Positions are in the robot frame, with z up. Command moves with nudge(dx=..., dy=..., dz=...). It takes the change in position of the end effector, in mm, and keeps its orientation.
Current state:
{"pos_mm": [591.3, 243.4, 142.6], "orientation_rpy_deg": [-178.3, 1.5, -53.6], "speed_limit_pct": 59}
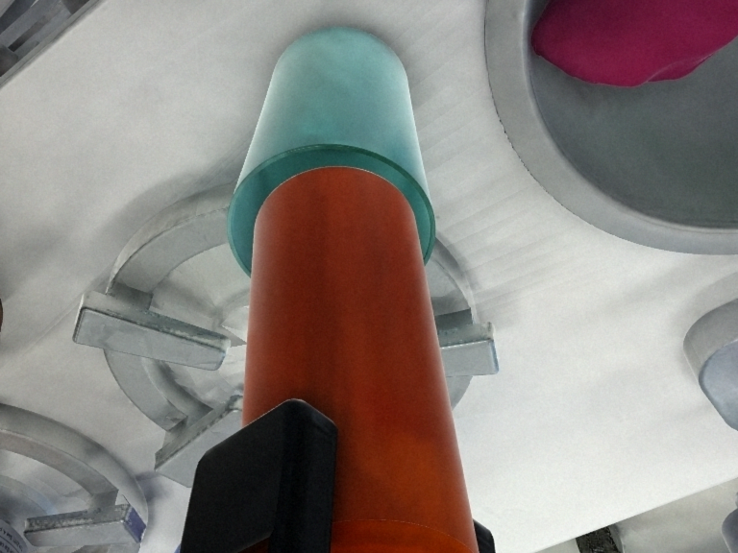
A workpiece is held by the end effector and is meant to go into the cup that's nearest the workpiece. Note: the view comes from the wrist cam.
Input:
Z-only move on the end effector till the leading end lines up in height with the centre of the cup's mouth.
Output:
nudge(dx=0.0, dy=0.0, dz=-10.8)

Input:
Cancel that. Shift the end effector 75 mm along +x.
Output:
nudge(dx=75.0, dy=0.0, dz=0.0)
